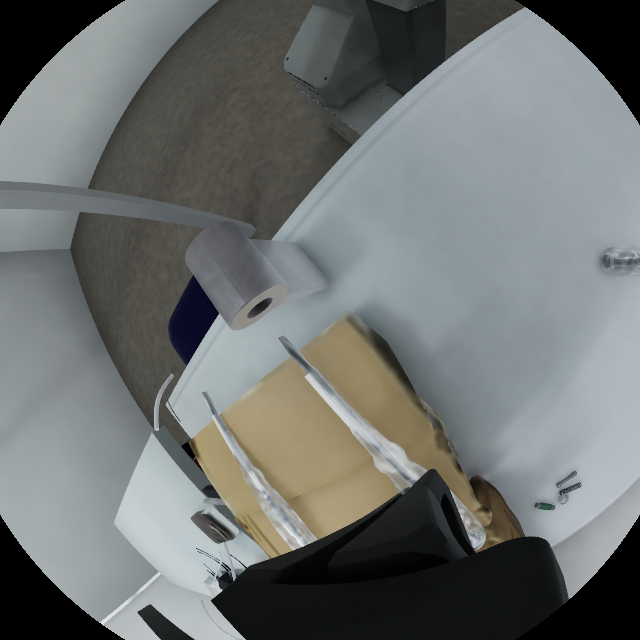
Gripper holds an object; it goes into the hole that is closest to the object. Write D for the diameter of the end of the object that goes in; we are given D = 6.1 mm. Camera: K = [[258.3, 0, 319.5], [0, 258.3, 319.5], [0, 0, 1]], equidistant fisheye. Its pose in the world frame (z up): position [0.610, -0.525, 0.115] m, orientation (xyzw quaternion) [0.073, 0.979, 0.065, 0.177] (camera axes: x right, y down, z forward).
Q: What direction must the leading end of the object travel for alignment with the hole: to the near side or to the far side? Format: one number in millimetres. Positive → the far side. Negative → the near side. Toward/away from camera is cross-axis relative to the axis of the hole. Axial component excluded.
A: 0.1

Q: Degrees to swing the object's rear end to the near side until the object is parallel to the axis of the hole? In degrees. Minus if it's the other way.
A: 0.7

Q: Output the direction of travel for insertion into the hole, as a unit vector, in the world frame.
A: [0.54, -0.84, 0.00]

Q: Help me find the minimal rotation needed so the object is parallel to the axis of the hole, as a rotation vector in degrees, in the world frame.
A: [1, 1, -1]

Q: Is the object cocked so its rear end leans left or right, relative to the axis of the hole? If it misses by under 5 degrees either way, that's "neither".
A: neither

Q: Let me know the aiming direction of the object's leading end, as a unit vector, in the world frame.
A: [0.55, -0.84, 0.02]
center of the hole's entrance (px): (260, 308)
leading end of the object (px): (280, 336)
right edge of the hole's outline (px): (272, 298)
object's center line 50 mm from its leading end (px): (368, 435)
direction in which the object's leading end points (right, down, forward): [-0.66, -0.75, 0.09]

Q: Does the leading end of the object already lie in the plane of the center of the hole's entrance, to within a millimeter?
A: no
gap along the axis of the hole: 13.6 mm
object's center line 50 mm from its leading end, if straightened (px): (366, 438)
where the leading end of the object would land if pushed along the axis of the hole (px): (258, 308)
